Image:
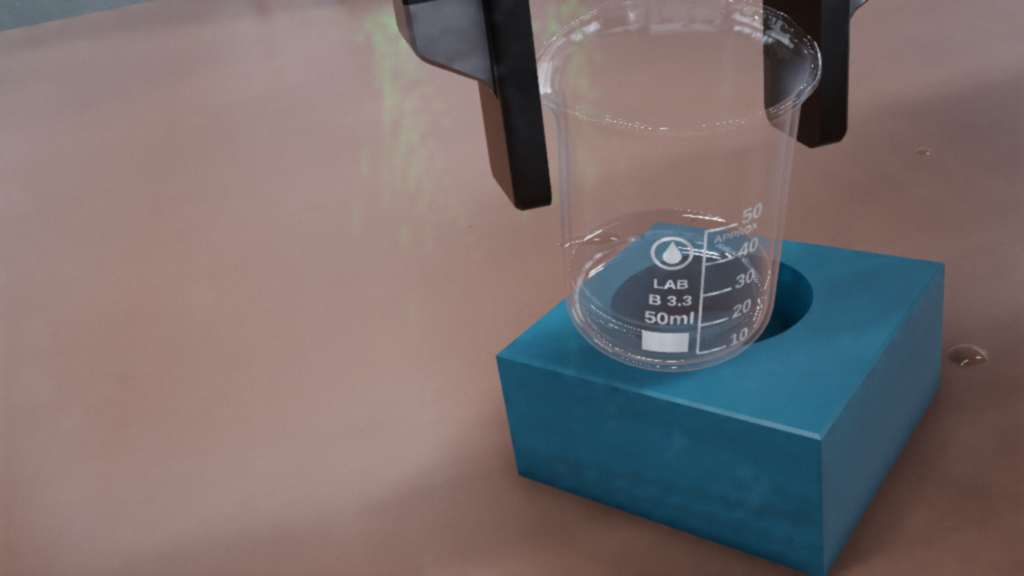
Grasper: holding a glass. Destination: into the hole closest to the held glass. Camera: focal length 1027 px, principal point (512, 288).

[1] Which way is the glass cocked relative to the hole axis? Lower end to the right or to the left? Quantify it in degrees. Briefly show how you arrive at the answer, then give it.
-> Lower end at (667, 307)
50 mm back along its center line: (676, 105)
If it were straight, that would be at (644, 80)
The difference has a component of 29.3 px to the right
At about 5.45 px/mm, that's 29.3 / 5.45 = 5.4 mm
Its tail end leans asin(5.4 / 50) = 6° that way, so its lower end points to the left
So: 6 deg left
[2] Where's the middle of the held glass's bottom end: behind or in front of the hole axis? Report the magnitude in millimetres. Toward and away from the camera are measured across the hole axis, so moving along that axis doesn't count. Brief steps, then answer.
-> Lower end at (667, 307), hole at (709, 297)
Gap along the axis ≈ 5.2 mm
Pushed straight in, it lands at (669, 328)
Its miss has a component of 28.0 px toward the viewer
Scale that way ≈ 2.26 px/mm
Offset = 28.0 / 2.26 = 12.4 mm
So: 12.4 mm in front
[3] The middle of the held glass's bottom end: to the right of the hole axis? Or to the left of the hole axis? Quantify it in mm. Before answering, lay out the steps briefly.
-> Lower end at (667, 307), hole at (709, 297)
Gap along the axis ≈ 5.2 mm
Pushed straight in, it lands at (669, 328)
Its miss has a component of 42.8 px to the left
Scale that way ≈ 4.61 px/mm
Offset = 42.8 / 4.61 = 9.3 mm
So: 9.3 mm left
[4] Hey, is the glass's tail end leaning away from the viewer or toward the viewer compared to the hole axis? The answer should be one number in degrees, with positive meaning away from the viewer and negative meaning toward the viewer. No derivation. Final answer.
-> -14
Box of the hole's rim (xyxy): [610, 252, 812, 349]
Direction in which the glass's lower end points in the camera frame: [0.07, 0.74, 0.66]
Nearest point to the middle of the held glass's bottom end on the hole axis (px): (708, 276)
